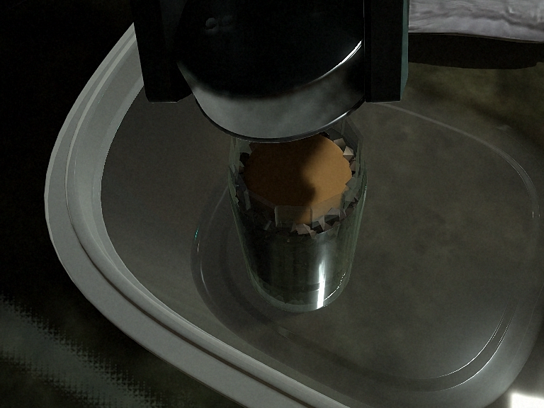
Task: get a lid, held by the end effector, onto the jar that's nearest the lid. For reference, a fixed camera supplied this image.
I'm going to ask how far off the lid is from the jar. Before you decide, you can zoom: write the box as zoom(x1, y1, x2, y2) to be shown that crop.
zoom(160, 0, 460, 300)
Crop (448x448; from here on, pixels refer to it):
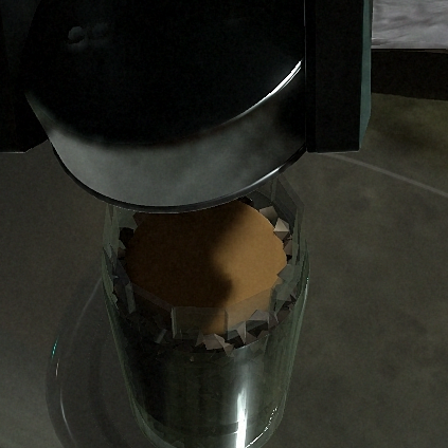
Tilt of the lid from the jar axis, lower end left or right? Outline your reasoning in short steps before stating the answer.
Lower end at (189, 93)
10 mm back along its center line: (174, 44)
If it were straight, that would be at (187, 44)
The difference has a component of 13.6 px left
At about 7.12 px/mm, that's 13.6 / 7.12 = 1.9 mm
Its top leans asin(1.9 / 10) = 11° that way, so its lower end points right
Answer: right
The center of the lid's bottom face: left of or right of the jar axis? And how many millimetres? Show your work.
Lower end at (189, 93), jar at (203, 224)
Gap along the axis ≈ 33.2 mm
Pushed straight on, it lands at (195, 215)
Its miss has a component of 8.5 px left
Scale that way ≈ 5.46 px/mm
Offset = 8.5 / 5.46 = 1.6 mm
Answer: left, 1.6 mm
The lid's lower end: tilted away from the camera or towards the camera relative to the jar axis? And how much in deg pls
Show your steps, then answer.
Lower end at (189, 93)
10 mm back along its center line: (174, 44)
If it were straight, that would be at (187, 44)
The difference has a component of 1.6 px away from the camera
At about 5.3 px/mm, that's 1.6 / 5.3 = 0.3 mm
Its top leans asin(0.3 / 10) = 2° that way, so its lower end points towards the camera
Answer: towards, 2°
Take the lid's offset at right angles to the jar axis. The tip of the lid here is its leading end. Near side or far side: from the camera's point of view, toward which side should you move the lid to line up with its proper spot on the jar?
Near side
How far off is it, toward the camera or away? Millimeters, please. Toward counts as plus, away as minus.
-2.2 mm
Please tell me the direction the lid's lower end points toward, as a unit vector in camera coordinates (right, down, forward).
[0.24, 0.48, 0.85]
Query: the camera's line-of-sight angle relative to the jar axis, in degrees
33°
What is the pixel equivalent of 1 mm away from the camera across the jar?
4.6
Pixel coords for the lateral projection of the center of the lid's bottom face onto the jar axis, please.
(200, 103)
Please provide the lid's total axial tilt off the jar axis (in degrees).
11°
